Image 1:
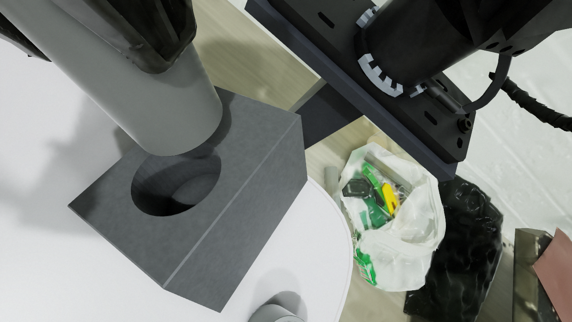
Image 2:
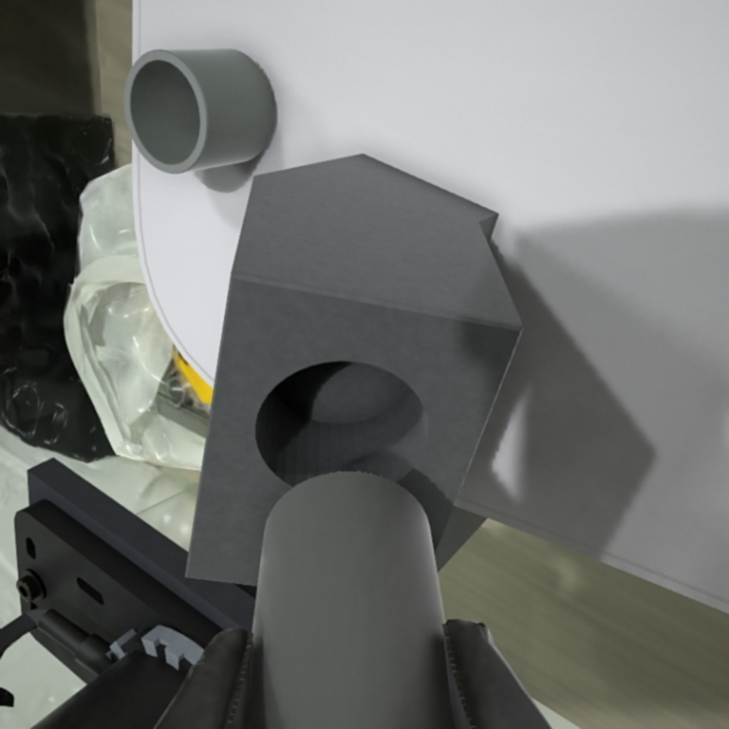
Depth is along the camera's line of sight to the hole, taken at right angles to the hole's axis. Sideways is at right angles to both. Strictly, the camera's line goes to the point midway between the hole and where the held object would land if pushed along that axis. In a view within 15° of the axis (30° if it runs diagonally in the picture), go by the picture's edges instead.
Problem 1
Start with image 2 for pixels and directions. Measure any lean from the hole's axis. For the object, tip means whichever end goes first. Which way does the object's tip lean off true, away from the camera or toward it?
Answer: Away

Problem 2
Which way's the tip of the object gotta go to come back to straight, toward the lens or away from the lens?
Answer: Toward

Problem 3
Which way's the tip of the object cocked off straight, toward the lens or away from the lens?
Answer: Away

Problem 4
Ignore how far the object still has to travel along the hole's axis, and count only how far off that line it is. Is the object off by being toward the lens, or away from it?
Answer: Away from the lens, 11.9 mm.
